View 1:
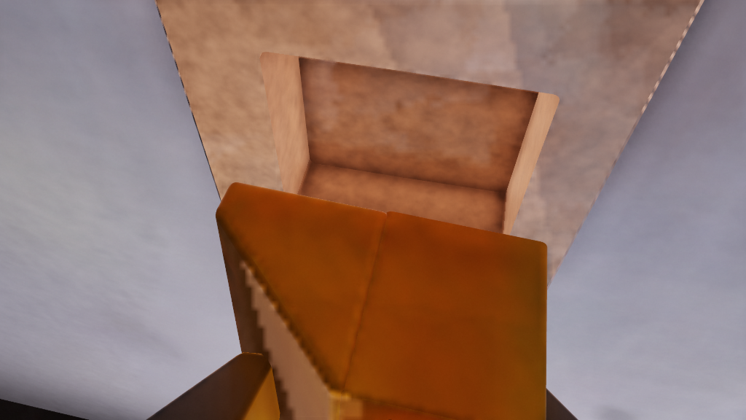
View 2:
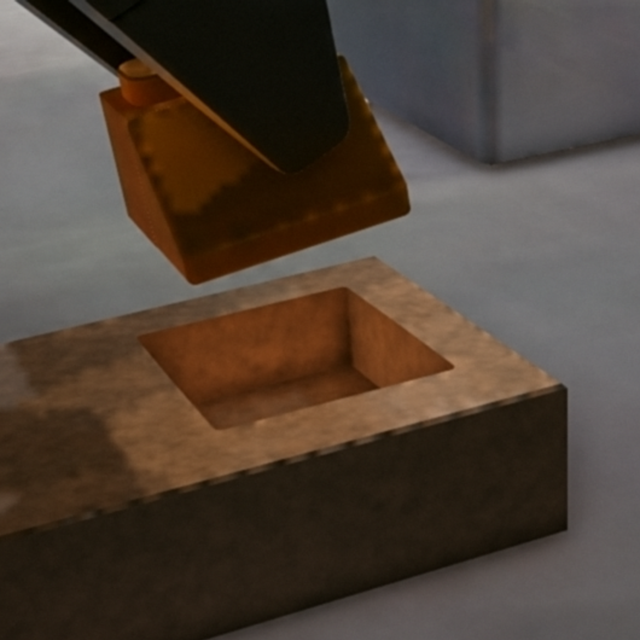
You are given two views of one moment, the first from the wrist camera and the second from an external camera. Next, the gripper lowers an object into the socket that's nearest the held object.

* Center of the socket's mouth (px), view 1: [398, 171]
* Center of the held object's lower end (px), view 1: [374, 299]
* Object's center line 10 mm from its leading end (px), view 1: [355, 376]
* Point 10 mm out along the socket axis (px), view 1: [385, 228]
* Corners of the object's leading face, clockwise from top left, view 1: [230, 176], [550, 240], [479, 389], [255, 338]
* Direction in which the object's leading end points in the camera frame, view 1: [0.20, -0.72, 0.67]
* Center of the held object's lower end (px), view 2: [262, 215]
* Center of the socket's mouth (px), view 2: [287, 351]
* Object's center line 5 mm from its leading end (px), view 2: [255, 182]
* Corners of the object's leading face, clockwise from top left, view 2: [125, 215], [323, 152], [414, 214], [191, 289]
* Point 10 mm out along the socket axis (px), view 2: [282, 288]
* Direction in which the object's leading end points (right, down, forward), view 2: [0.20, 0.87, 0.45]
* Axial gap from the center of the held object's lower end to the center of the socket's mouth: 21 mm
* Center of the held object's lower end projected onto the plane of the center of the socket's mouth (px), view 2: [274, 352]
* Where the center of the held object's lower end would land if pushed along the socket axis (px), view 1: [403, 163]

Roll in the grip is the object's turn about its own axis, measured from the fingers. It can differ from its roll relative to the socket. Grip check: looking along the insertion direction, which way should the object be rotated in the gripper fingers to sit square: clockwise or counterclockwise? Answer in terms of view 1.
Counterclockwise

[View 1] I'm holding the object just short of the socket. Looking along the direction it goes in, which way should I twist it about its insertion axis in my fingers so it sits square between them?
Counterclockwise

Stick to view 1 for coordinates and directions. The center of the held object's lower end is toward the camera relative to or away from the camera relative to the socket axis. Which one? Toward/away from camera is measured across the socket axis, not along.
Toward

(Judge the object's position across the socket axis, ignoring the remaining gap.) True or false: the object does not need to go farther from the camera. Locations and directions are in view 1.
False

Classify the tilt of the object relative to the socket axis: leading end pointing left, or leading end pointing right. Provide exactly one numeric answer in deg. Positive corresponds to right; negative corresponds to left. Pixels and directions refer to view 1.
+1

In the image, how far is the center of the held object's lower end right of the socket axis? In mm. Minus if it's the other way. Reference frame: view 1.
+1

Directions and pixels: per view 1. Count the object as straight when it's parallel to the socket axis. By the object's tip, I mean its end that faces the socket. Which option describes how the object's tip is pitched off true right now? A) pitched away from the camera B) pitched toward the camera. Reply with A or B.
A

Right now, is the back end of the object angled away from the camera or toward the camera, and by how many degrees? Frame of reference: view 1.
Toward the camera, 6 degrees

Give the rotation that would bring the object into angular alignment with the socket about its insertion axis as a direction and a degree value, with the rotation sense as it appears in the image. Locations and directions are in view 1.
anticlockwise 2 deg

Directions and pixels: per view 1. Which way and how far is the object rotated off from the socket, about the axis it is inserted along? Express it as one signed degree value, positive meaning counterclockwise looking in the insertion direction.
-2°

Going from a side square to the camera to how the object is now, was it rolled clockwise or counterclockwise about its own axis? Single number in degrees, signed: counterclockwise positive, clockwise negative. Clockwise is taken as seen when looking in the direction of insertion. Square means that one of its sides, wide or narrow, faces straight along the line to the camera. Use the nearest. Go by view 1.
+3
